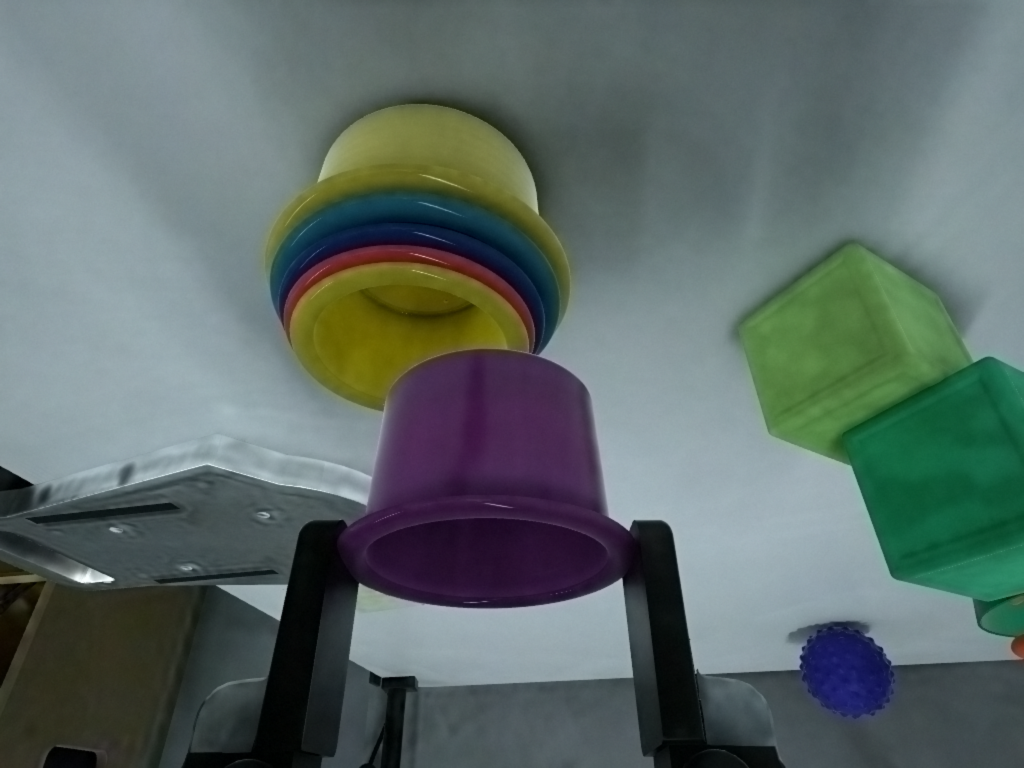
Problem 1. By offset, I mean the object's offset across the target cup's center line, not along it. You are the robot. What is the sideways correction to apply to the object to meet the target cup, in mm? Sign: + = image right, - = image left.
-21 mm
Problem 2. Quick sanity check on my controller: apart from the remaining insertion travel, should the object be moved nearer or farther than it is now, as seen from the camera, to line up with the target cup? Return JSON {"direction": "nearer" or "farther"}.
{"direction": "farther"}
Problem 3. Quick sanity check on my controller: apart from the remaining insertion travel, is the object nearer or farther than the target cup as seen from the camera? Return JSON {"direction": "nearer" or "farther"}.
{"direction": "nearer"}
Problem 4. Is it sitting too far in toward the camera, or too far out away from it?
Too far in toward the camera
